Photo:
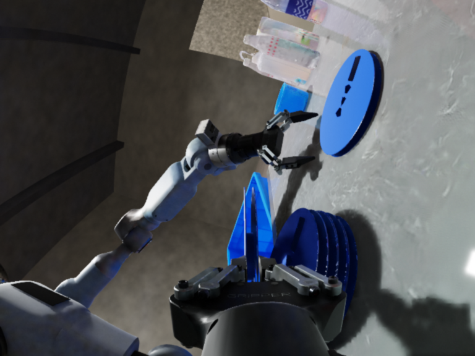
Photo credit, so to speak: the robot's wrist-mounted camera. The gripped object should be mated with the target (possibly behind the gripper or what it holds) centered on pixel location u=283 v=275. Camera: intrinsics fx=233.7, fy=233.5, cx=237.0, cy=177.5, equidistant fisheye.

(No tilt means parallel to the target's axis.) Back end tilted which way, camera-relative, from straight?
Away from the camera.
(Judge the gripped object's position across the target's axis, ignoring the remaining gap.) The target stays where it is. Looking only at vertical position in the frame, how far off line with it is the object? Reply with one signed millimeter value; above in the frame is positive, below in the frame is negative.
+15 mm
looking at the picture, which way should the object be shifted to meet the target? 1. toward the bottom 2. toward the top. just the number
1
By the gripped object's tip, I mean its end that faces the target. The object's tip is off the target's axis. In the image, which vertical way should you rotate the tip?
Down
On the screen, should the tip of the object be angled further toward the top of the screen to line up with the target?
No
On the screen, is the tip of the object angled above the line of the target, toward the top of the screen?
Yes
